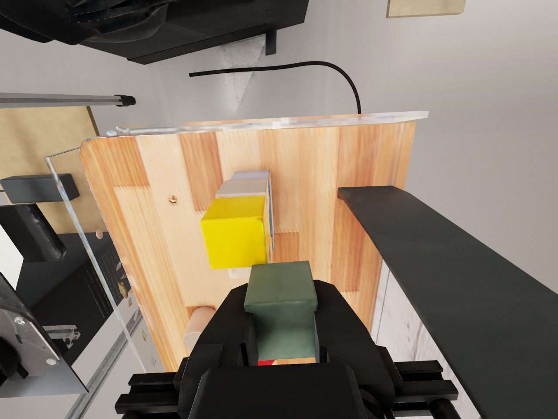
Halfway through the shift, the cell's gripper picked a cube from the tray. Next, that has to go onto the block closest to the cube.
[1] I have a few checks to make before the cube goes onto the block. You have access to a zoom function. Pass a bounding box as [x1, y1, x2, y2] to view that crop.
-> [210, 170, 380, 340]
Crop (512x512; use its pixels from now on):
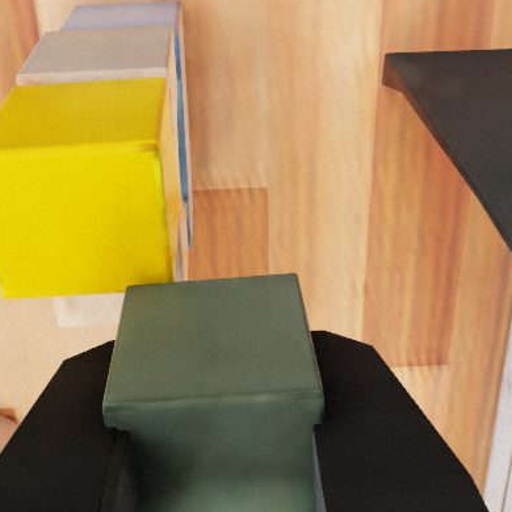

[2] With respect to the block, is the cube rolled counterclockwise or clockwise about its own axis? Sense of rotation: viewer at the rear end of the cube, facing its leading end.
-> counterclockwise

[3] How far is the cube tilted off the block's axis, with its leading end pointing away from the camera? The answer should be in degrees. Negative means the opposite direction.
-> 5

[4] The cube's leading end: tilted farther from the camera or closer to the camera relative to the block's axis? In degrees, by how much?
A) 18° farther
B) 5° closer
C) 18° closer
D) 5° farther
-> D

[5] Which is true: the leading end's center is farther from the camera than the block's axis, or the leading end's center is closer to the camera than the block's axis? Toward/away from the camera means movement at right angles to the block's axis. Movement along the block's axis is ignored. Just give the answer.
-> closer

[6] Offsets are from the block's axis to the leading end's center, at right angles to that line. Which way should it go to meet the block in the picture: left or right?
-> Left

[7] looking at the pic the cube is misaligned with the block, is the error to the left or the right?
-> to the right

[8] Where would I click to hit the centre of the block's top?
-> (115, 269)

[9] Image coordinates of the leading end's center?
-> (218, 353)

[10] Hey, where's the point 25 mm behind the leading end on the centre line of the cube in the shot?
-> (221, 469)

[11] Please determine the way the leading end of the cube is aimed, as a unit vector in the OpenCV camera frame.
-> [0.00, -0.33, 0.94]

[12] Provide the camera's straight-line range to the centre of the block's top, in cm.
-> 15.7 cm

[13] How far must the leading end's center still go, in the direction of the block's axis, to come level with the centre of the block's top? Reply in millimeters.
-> 31.9 mm

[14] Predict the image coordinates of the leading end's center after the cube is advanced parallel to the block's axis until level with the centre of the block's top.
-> (214, 244)
